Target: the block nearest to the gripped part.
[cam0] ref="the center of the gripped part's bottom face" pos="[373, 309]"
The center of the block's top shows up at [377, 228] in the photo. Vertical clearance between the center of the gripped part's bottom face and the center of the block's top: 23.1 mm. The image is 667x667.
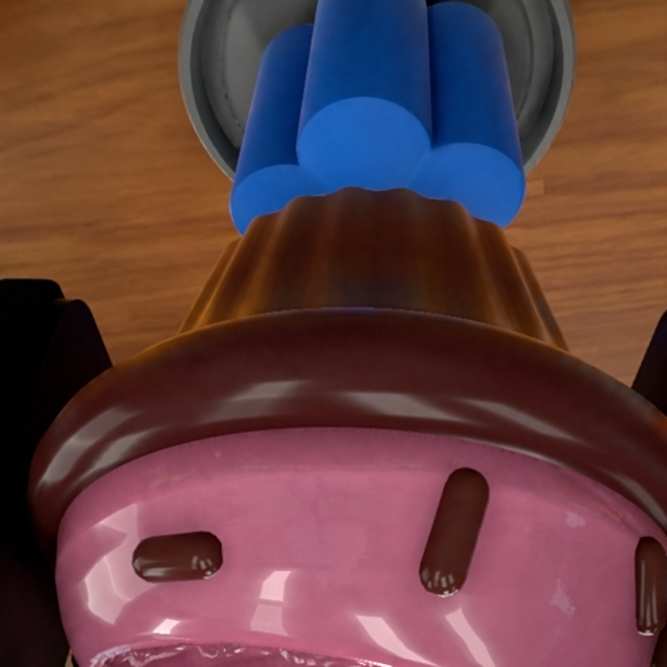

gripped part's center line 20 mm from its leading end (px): [365, 483]
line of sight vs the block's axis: 41 deg
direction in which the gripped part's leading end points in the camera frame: [0.07, -0.76, 0.65]
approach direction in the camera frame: [0.06, -0.76, 0.65]
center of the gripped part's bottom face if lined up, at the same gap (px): [372, 366]
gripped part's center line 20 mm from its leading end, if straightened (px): [366, 483]
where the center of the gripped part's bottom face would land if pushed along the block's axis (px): [378, 169]
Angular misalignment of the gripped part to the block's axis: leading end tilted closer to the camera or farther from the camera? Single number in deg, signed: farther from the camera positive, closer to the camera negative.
0
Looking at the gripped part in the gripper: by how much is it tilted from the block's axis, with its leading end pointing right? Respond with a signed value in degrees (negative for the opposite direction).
0
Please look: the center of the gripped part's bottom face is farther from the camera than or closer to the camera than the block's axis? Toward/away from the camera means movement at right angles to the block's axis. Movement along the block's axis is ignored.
closer
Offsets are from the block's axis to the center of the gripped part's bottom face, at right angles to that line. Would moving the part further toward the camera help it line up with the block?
No
